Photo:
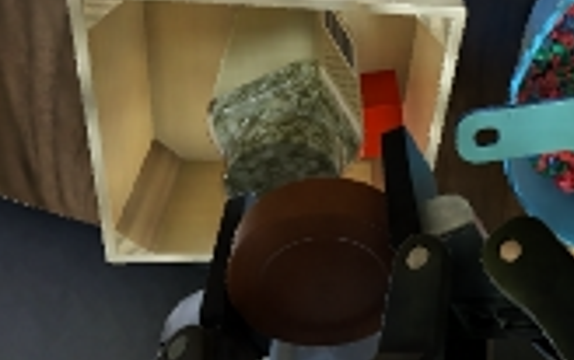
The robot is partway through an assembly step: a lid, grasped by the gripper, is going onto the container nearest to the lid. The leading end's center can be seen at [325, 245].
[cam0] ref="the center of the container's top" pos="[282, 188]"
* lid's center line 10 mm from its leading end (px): [323, 280]
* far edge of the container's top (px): [281, 232]
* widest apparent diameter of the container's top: 124 px
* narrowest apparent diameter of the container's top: 91 px
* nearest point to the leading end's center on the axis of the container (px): [274, 271]
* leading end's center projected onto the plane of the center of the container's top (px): [326, 166]
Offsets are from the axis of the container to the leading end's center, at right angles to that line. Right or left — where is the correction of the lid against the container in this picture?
Left
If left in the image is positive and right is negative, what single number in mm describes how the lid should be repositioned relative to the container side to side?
+12.2 mm
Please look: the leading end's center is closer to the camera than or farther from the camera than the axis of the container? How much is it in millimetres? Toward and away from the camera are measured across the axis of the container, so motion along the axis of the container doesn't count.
9.1 mm closer
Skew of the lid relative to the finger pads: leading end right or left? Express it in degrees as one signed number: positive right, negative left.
-2
